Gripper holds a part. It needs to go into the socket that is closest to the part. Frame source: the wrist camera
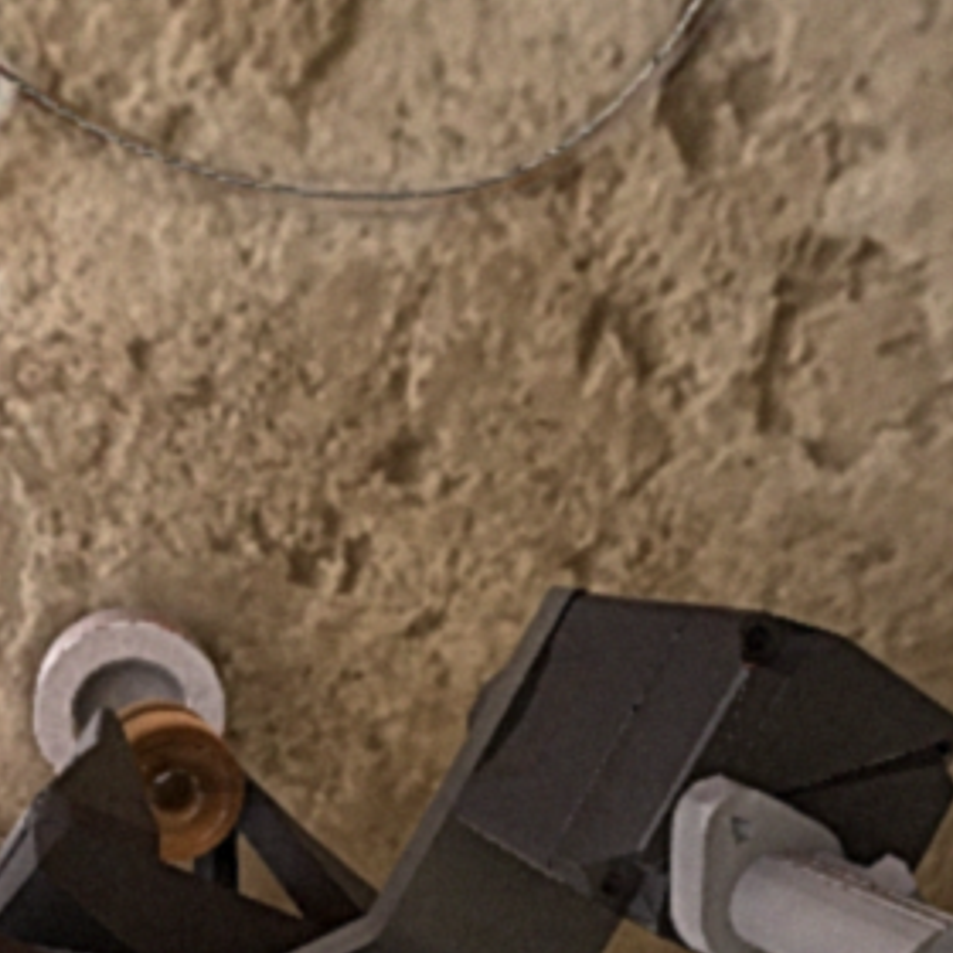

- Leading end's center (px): [152, 760]
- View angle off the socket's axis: 20°
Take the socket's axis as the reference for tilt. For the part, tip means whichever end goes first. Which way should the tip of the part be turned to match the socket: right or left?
Right
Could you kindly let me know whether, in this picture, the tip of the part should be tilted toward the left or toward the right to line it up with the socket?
The tip should be tilted toward the right.
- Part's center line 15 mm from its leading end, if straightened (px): [158, 784]
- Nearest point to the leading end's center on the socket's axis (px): [136, 749]
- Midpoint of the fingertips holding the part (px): [160, 755]
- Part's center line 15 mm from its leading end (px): [164, 780]
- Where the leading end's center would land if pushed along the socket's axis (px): [144, 726]
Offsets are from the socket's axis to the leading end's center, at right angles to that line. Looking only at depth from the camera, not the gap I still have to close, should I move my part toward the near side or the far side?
Toward the near side.
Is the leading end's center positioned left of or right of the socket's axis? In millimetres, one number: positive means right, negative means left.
3.5
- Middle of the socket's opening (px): [130, 716]
